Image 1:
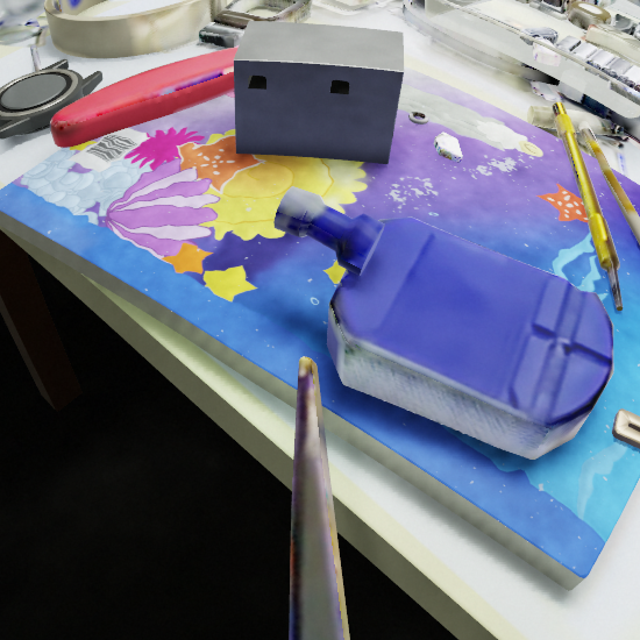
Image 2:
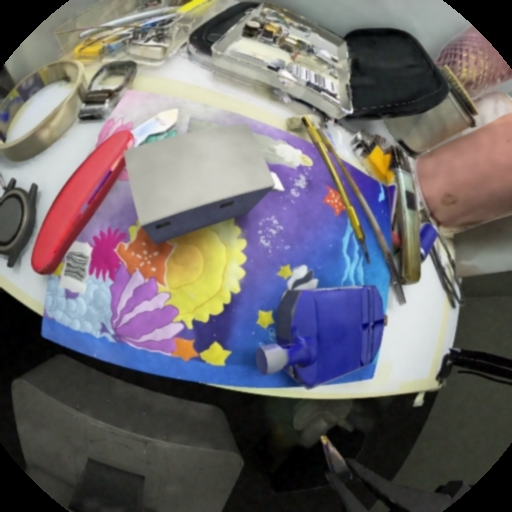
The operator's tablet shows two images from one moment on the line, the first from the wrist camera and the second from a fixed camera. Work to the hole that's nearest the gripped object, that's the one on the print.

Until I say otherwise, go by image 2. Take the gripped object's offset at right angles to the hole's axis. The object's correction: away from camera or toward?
Away from the camera.
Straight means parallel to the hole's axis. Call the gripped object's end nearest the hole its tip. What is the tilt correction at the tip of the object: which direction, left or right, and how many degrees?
Right, 3°
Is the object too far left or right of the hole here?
right
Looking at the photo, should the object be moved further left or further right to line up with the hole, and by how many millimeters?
Further left, 2 mm
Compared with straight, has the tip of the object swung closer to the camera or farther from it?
closer
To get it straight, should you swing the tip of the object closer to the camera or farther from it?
farther
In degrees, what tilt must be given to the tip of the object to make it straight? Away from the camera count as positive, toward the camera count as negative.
+15°
